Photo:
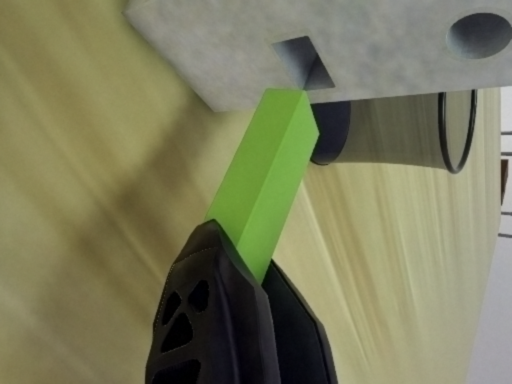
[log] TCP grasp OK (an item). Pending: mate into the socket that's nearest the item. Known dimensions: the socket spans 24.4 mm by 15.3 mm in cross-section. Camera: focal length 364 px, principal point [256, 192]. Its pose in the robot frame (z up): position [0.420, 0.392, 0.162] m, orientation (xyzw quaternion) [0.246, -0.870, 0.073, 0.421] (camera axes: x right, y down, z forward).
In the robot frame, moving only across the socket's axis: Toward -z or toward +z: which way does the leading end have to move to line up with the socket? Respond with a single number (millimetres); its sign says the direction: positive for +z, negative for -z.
0.1

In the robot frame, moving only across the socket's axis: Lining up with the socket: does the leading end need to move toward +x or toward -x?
+x

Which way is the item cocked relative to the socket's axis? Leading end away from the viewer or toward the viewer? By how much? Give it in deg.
1° away

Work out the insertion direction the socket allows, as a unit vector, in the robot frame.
[0.00, -1.00, 0.00]

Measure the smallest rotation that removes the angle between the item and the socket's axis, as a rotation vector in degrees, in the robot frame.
[0, 0, 1]

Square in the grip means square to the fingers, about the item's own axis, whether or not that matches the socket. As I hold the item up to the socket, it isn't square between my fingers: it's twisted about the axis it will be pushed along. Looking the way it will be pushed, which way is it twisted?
Clockwise

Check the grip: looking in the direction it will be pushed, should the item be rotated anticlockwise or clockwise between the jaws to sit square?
It should be rotated anticlockwise between the jaws.

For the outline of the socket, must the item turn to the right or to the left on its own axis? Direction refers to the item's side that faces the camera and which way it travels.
left

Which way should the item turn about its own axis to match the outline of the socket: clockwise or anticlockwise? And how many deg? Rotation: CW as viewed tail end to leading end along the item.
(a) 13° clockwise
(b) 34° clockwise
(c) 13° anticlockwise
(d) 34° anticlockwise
c

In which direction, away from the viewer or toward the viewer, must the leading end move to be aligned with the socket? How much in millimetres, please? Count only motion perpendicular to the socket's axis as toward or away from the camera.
3.4 mm toward

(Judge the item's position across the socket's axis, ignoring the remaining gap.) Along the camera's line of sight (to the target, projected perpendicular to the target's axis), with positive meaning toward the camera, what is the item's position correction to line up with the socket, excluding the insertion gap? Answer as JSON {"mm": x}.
{"mm": 3.4}

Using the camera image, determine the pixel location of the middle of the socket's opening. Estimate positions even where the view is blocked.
[304, 66]

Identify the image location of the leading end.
[294, 111]

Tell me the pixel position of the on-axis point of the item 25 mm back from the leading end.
[269, 170]

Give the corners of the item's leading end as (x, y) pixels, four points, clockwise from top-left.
[266, 86], [305, 88], [320, 133], [285, 129]

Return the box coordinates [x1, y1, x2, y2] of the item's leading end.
[266, 86, 320, 133]

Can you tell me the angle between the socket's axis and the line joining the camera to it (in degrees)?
50

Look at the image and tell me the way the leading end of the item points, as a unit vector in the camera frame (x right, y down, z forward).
[0.37, -0.86, 0.35]

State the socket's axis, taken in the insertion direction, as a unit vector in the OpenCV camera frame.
[0.37, -0.87, 0.33]

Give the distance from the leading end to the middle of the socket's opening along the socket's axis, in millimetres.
16.7

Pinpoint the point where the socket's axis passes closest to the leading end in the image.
[288, 102]

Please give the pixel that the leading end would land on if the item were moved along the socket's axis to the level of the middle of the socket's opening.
[309, 75]
